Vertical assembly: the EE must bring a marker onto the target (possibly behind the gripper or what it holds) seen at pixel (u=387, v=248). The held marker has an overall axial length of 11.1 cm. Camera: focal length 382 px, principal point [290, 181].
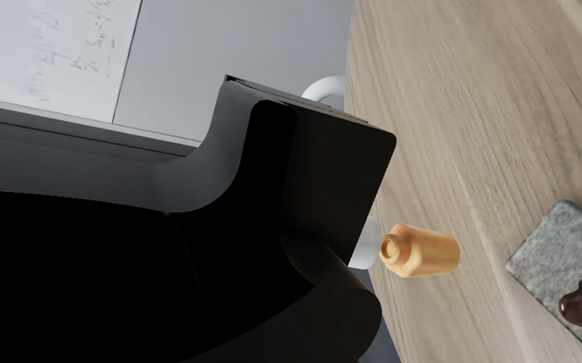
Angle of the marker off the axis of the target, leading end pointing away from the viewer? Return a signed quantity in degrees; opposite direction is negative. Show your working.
Leading end at [367, 242]
10 mm back along its center line: [340, 237]
If it were straight, that would be at [343, 240]
The difference has a component of 3.3 px away from the viewer
At about 1.88 px/mm, that's 3.3 / 1.88 = 1.8 mm
Its rear end leans asin(1.8 / 10) = 10° that way, so its leading end points toward the viewer
So: -10
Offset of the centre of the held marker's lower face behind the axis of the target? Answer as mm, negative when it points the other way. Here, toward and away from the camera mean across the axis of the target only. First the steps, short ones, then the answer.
Leading end at [367, 242], target at [387, 248]
Gap along the axis ≈ 12.5 mm
Pushed straight on, it lands at [395, 245]
Its miss has a component of 7.2 px toward the viewer
Scale that way ≈ 2.05 px/mm
Offset = 7.2 / 2.05 = 3.5 mm
So: -3.5
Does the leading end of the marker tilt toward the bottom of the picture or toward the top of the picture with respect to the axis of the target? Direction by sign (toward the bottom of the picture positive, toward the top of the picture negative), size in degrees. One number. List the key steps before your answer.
Leading end at [367, 242]
10 mm back along its center line: [340, 237]
If it were straight, that would be at [343, 240]
The difference has a component of 3.2 px toward the top of the picture
At about 3.14 px/mm, that's 3.2 / 3.14 = 1.0 mm
Its rear end leans asin(1.0 / 10) = 6° that way, so its leading end points toward the bottom of the picture
So: 6
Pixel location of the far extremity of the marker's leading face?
[354, 242]
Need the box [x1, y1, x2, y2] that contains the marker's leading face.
[353, 216, 382, 269]
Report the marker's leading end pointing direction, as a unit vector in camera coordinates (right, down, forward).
[0.93, 0.23, 0.30]
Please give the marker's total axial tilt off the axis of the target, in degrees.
12°
